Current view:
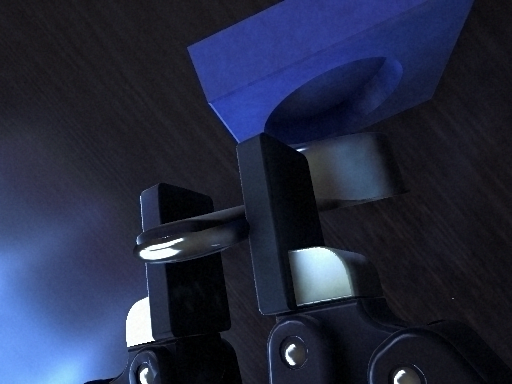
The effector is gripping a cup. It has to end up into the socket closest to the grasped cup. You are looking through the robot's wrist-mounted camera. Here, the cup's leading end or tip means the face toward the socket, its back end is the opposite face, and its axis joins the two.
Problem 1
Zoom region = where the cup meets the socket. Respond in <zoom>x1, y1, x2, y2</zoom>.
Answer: <zoom>110, 10, 410, 310</zoom>
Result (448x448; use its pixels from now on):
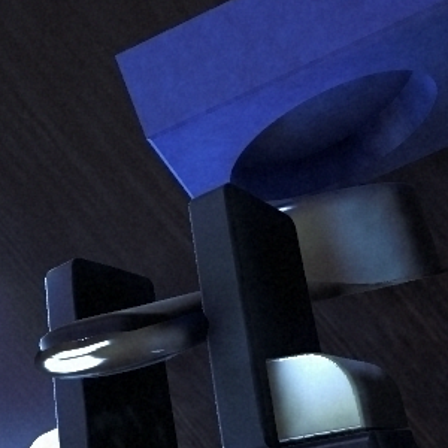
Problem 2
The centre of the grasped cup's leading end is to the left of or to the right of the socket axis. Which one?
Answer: Left
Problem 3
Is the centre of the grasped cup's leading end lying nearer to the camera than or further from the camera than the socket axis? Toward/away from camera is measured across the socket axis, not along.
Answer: Further
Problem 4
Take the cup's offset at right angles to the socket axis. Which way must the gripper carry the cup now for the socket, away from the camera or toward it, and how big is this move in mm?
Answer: Toward the camera, 13.1 mm.
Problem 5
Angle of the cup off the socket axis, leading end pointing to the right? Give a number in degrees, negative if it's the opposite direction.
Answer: 12
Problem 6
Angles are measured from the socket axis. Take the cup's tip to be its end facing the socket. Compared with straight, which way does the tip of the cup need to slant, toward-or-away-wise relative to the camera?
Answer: Away from the camera
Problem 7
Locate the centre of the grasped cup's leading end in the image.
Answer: (315, 208)
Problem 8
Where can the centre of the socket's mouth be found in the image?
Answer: (332, 144)
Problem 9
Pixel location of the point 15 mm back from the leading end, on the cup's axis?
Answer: (327, 261)
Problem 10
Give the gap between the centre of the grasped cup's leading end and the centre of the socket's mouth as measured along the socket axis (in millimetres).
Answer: 9.3 mm
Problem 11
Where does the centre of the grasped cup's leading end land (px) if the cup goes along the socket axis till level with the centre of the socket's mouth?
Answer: (302, 179)
